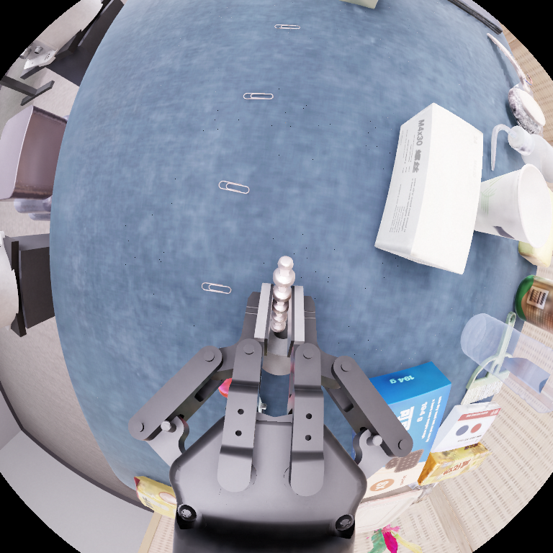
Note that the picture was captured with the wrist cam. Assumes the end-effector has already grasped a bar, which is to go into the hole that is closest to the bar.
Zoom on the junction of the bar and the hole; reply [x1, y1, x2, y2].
[230, 270, 330, 370]
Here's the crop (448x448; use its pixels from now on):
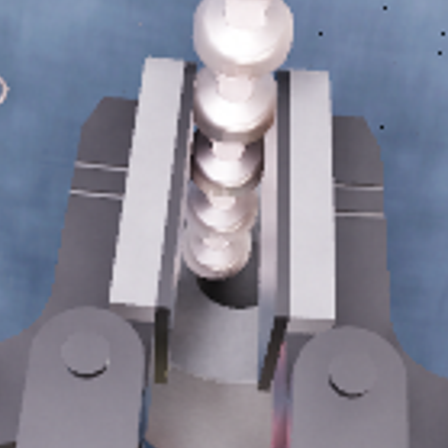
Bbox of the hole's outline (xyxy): [195, 238, 279, 309]
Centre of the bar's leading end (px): (215, 249)
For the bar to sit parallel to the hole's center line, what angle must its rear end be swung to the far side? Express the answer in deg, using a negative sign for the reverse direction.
12
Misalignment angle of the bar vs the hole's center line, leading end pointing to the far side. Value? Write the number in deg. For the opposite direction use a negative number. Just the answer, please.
12
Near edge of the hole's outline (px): (233, 308)
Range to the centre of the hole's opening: 18.1 cm
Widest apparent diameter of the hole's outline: 84 px
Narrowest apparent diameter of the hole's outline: 70 px
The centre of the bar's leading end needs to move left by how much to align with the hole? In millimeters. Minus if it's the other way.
-4.2
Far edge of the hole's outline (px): (241, 238)
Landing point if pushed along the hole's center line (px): (214, 262)
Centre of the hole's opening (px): (237, 273)
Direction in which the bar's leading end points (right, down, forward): [-0.04, 0.57, 0.82]
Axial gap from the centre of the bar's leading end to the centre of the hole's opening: 4.2 mm
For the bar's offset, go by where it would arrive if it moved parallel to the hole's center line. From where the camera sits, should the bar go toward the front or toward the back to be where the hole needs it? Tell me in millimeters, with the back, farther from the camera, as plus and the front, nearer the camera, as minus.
-1.6 mm
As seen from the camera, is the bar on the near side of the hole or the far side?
far
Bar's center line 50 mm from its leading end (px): (233, 98)
